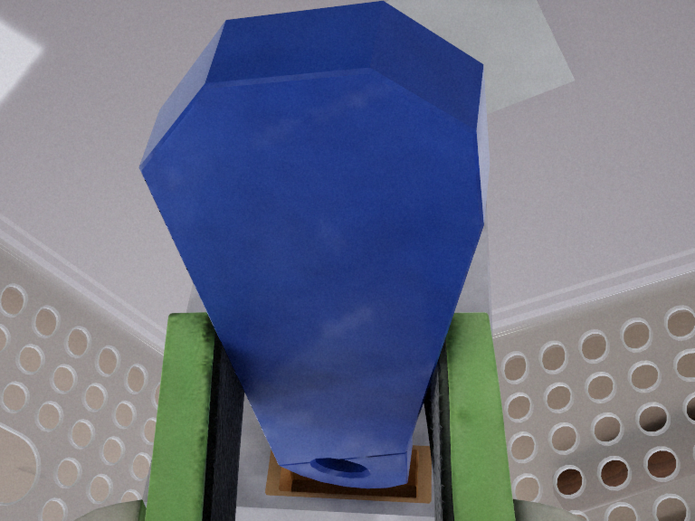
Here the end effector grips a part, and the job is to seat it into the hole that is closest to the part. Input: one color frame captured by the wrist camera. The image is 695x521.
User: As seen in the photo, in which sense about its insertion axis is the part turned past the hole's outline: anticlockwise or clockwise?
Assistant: clockwise

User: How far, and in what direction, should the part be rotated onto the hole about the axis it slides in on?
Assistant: 6 degrees counterclockwise

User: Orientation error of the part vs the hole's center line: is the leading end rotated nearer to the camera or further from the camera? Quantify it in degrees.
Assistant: further, 8 degrees

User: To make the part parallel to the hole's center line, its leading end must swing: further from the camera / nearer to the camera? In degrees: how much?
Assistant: nearer, 8 degrees

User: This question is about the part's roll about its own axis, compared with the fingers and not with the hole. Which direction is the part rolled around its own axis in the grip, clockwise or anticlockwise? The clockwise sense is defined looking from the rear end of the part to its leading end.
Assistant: clockwise

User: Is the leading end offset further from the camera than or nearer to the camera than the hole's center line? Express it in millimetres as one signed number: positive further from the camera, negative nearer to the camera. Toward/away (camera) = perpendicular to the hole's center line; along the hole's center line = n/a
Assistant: -0.6

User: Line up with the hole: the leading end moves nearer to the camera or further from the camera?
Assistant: further

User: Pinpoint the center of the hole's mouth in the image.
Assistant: [349, 470]

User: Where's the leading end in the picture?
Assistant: [346, 467]

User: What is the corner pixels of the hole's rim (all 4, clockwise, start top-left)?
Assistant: [284, 443], [418, 449], [417, 498], [278, 491]

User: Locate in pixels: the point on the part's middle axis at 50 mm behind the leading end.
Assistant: [335, 364]

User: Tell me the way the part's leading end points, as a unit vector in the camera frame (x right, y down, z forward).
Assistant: [0.03, 0.51, 0.86]

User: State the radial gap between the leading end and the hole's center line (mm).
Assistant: 0.8 mm
